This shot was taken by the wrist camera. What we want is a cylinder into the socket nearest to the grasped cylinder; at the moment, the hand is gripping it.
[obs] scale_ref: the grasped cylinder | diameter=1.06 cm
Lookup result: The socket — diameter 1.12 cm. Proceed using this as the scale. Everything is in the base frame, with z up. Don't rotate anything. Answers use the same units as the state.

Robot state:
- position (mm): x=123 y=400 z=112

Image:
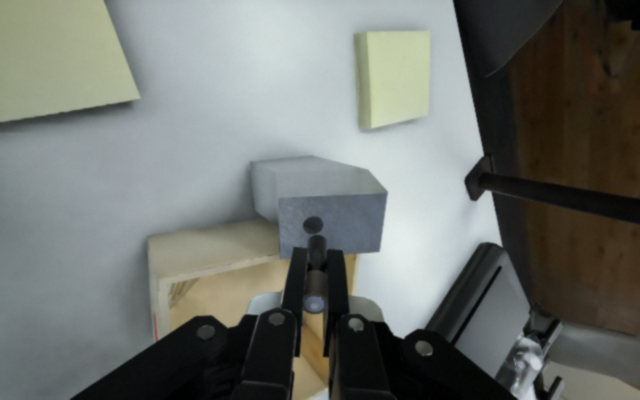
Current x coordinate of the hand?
123
